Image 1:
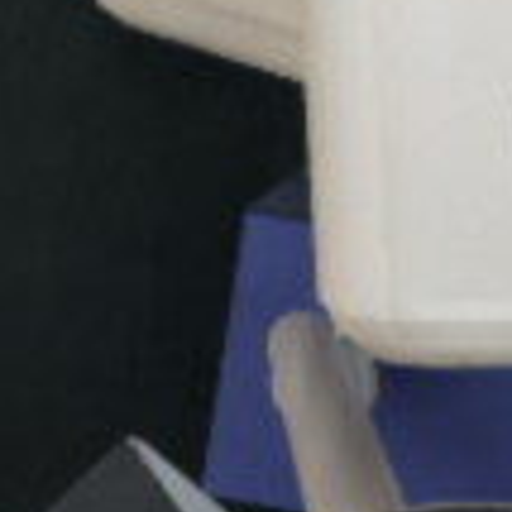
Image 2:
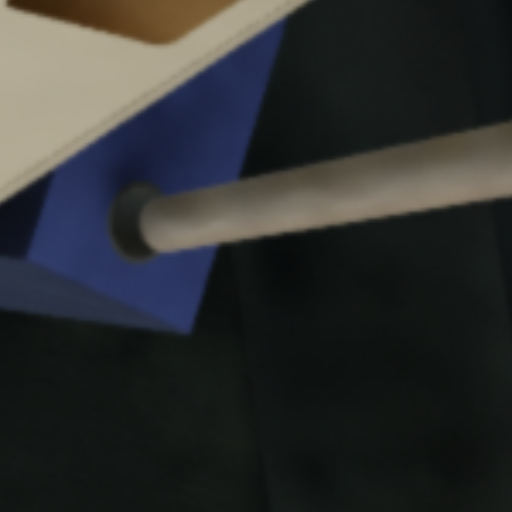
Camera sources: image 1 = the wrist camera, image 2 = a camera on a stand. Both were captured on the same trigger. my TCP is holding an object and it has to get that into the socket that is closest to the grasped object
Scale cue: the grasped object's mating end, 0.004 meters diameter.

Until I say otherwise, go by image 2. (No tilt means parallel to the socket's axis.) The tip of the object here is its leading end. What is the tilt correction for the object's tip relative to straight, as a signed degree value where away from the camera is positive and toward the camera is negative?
+6°

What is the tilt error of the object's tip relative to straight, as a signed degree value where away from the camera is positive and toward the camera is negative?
-6°

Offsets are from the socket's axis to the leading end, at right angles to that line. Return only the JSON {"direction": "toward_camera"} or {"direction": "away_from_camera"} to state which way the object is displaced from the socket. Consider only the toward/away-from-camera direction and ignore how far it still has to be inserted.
{"direction": "toward_camera"}

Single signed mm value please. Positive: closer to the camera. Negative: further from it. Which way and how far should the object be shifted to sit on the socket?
-3

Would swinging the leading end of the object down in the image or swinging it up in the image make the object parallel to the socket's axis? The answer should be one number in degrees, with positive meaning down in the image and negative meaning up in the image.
-11

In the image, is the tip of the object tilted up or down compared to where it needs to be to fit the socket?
down
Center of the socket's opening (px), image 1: (324, 380)
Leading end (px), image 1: (300, 340)
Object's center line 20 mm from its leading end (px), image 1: (330, 432)
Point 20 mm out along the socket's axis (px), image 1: (270, 442)
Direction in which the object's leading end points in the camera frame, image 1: [-0.07, -0.11, 0.99]
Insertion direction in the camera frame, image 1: [0.14, -0.03, 0.99]
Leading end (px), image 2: (151, 227)
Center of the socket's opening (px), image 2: (139, 222)
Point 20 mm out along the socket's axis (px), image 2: (346, 238)
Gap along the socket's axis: 5 mm
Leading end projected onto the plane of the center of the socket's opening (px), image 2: (107, 223)
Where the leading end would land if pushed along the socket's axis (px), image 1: (312, 328)

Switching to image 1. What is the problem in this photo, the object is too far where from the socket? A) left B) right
A

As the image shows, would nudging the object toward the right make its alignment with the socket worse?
No
